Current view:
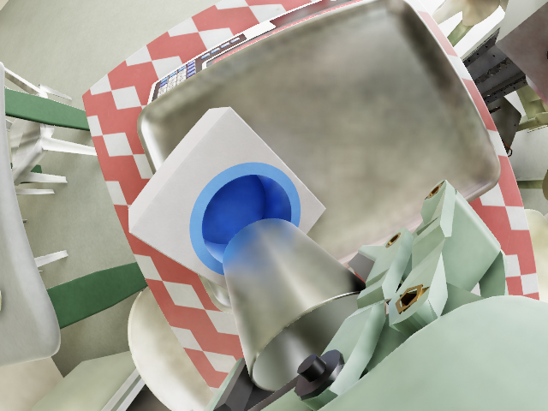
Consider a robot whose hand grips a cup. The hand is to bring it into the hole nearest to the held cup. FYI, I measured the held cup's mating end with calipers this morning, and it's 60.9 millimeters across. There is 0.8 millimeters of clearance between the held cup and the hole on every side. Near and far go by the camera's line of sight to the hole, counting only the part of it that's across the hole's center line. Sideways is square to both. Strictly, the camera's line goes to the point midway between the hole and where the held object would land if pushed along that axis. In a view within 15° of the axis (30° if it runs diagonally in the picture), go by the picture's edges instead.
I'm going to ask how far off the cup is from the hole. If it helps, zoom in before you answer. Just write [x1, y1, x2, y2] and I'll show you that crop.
[110, 100, 370, 360]
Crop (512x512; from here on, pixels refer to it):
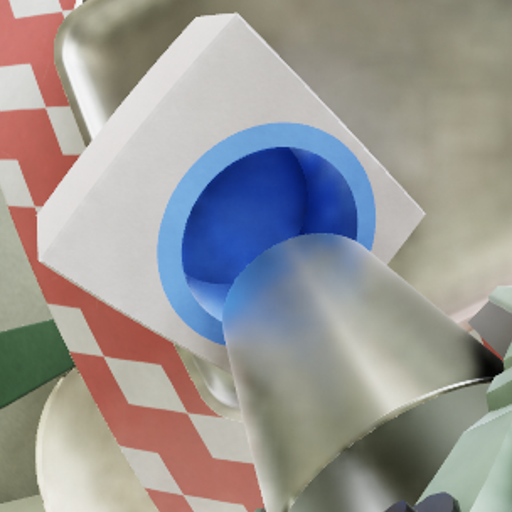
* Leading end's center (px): (305,308)
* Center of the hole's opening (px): (275,243)
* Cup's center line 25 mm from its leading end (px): (335,358)
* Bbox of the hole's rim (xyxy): [181, 147, 357, 329]
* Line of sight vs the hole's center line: 33°
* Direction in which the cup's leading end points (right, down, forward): [-0.37, -0.41, 0.83]
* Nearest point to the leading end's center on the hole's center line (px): (295,259)
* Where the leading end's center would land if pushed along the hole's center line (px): (286,290)
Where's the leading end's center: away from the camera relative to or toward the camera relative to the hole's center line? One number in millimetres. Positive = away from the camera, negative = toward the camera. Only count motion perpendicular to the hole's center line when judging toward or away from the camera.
15.8
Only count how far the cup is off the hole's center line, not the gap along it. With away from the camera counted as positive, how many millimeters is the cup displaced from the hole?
15.8 mm
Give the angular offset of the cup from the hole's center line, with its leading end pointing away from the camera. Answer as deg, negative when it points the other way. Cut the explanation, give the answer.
0
